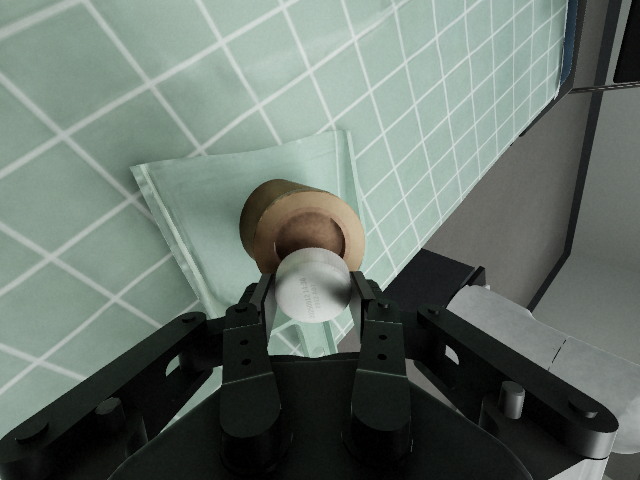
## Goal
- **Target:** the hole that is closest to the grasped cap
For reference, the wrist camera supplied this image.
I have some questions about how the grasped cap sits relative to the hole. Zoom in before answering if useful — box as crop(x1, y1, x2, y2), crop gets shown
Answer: crop(200, 180, 370, 350)
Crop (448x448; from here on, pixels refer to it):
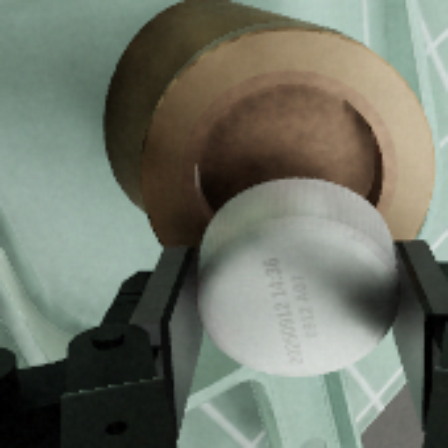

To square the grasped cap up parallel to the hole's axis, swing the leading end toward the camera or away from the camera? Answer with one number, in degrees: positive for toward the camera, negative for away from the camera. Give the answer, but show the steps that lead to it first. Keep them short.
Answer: Leading end at [297, 257]
10 mm back along its center line: [298, 288]
If it were straight, that would be at [301, 277]
The difference has a component of 10.7 px away from the camera
At about 4.46 px/mm, that's 10.7 / 4.46 = 2.4 mm
Its rear end leans asin(2.4 / 10) = 14° that way, so its leading end points toward the camera
So: -14

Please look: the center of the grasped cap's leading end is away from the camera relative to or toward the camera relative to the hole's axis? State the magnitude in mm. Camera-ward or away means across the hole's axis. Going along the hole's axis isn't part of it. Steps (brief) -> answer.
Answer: Leading end at [297, 257], hole at [290, 177]
Gap along the axis ≈ 12.1 mm
Pushed straight in, it lands at [293, 236]
Its miss has a component of 57.9 px away from the camera
Scale that way ≈ 4.09 px/mm
Offset = 57.9 / 4.09 = 14.2 mm
So: 14.2 mm away

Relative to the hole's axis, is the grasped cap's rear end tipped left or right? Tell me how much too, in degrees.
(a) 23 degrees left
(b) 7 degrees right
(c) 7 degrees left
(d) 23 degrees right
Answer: c
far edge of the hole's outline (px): [309, 261]
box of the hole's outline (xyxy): [195, 84, 383, 264]
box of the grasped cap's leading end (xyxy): [200, 176, 392, 328]
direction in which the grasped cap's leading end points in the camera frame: [-0.04, -0.52, 0.86]
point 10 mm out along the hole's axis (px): [294, 191]
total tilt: 16 degrees
